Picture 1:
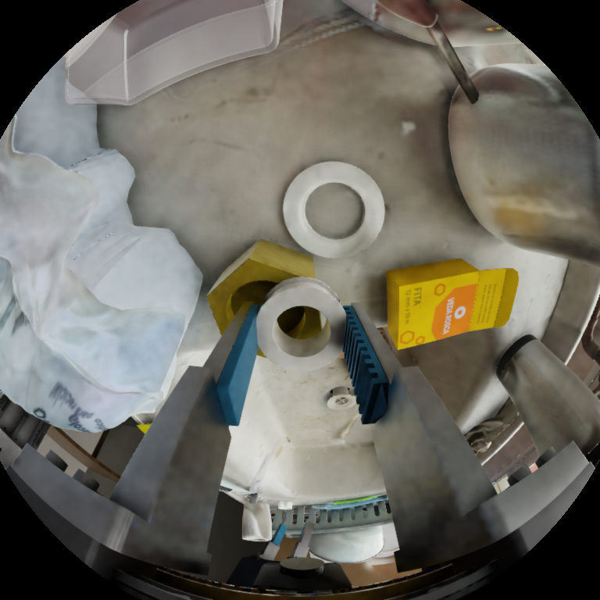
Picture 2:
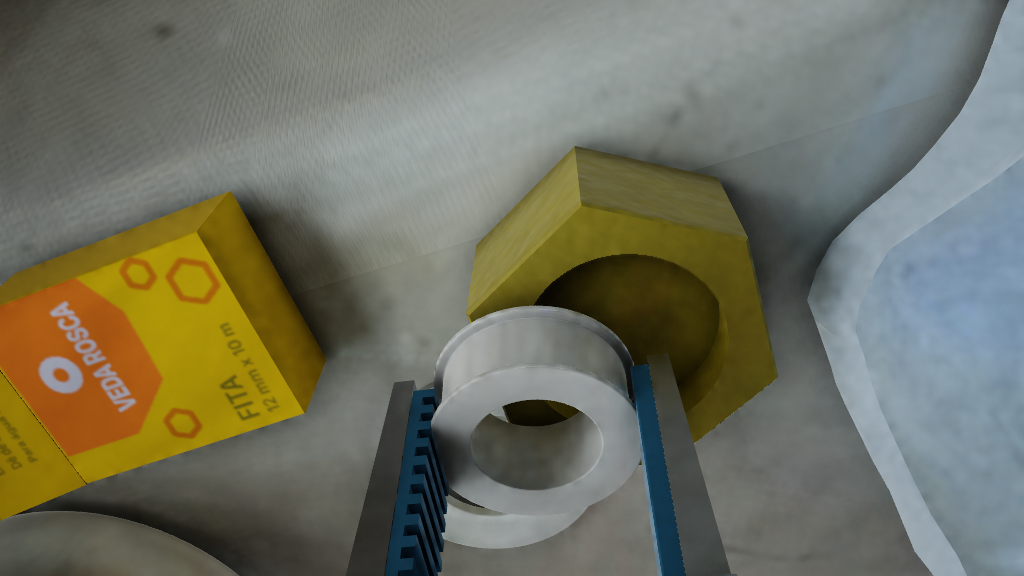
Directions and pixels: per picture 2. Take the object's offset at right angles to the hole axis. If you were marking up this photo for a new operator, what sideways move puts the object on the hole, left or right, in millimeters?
Right, 16.8 mm

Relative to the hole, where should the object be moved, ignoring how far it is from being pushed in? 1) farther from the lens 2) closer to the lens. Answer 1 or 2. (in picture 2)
2

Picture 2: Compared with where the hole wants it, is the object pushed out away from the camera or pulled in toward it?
Pushed out

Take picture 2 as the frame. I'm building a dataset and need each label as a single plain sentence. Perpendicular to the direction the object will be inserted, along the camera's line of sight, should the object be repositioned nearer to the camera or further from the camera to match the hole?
It should be repositioned nearer to the camera.

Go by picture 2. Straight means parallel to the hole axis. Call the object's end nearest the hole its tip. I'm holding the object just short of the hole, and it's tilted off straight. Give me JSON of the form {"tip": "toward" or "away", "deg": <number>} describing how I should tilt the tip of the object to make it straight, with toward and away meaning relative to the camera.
{"tip": "away", "deg": 11}
